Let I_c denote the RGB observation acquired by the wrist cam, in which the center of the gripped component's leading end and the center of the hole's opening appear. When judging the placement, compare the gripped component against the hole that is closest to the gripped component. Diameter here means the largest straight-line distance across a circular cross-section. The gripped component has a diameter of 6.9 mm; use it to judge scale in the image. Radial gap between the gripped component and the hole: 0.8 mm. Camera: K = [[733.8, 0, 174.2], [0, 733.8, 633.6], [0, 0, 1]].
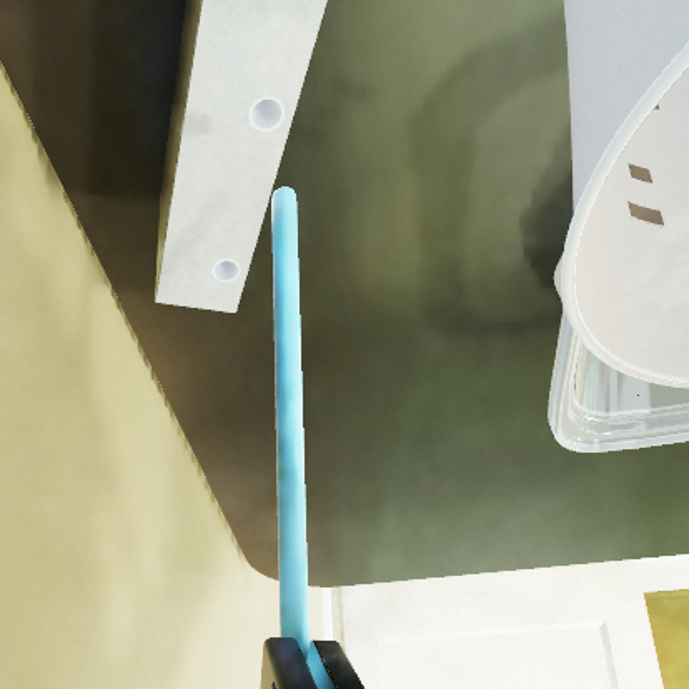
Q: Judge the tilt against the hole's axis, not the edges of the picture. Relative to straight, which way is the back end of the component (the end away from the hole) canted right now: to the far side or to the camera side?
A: Far side
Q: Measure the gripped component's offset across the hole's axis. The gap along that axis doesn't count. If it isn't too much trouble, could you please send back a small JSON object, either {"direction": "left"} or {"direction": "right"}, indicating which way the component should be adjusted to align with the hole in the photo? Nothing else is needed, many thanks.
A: {"direction": "left"}
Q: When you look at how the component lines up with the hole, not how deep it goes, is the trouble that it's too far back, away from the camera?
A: Yes
